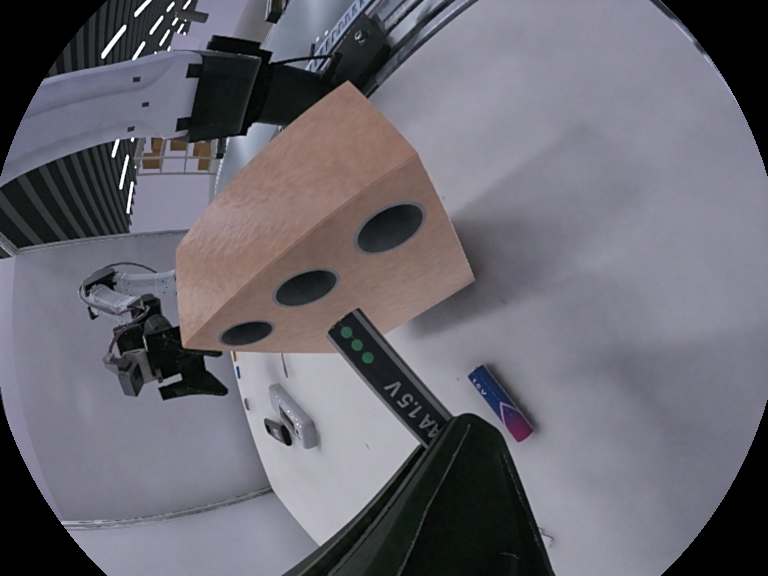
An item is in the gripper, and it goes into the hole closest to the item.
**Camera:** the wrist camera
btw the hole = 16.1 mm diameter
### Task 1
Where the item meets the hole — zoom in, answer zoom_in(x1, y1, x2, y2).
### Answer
zoom_in(200, 210, 540, 550)
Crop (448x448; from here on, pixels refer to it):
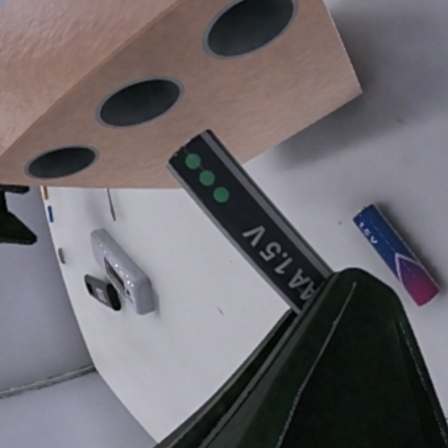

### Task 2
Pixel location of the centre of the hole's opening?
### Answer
(140,104)

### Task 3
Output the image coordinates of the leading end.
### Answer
(186,145)

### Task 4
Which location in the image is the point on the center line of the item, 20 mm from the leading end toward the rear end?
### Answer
(260,232)

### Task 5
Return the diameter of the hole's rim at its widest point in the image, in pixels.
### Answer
84

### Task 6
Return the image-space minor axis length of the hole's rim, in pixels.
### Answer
40

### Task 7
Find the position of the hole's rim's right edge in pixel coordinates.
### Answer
(179,89)

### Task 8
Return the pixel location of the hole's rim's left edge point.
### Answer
(101,119)

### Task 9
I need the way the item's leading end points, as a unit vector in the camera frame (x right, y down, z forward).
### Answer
[-0.65, -0.75, 0.12]

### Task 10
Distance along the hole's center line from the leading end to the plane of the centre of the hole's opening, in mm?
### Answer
11.5 mm

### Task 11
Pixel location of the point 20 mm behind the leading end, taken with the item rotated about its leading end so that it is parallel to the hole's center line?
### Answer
(232,251)

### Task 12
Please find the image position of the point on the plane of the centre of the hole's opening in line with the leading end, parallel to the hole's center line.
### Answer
(164,91)

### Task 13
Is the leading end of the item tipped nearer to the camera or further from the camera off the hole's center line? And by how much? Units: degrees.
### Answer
10.6° nearer

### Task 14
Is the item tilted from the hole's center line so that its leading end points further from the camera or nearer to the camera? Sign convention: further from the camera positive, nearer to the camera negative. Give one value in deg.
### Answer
-10.6

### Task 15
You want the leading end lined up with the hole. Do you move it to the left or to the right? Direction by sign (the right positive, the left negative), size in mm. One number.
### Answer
-5.1

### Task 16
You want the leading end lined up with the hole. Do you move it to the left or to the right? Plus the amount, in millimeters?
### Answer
5.1 mm left

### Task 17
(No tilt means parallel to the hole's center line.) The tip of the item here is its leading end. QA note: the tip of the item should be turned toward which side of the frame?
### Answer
Right

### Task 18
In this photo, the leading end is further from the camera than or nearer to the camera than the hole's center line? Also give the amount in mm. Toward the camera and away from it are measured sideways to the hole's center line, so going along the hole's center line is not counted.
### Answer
1.4 mm nearer

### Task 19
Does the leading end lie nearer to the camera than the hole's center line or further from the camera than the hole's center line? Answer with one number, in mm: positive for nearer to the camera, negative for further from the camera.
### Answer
1.4
